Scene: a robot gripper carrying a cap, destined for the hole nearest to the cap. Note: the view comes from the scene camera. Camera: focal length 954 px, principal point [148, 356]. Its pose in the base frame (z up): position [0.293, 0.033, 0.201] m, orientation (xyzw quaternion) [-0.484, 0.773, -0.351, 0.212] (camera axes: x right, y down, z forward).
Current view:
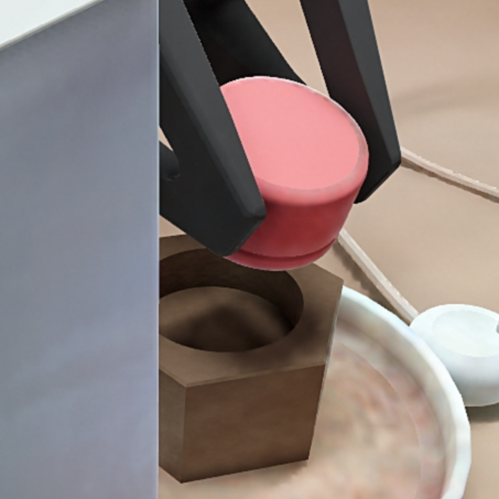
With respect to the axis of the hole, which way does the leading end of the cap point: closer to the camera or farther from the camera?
farther

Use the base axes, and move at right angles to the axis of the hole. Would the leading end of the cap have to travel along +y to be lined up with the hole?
yes

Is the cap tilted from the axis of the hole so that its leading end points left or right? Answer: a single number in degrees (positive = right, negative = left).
-12

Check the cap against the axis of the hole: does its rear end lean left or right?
right

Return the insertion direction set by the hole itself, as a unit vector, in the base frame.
[0.00, 0.00, -1.00]
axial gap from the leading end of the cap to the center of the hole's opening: 25.2 mm
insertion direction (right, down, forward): [-0.01, 0.75, 0.66]
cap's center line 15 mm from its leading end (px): [281, 145]
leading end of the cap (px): [257, 204]
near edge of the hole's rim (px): [213, 351]
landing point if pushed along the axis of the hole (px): [246, 309]
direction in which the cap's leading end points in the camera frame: [-0.19, 0.56, 0.81]

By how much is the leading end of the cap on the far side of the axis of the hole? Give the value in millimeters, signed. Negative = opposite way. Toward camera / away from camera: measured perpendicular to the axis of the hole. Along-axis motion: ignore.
-3.4

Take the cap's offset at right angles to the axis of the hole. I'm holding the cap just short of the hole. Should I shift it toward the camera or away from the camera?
I should shift it away from the camera.
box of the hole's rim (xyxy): [135, 248, 303, 352]
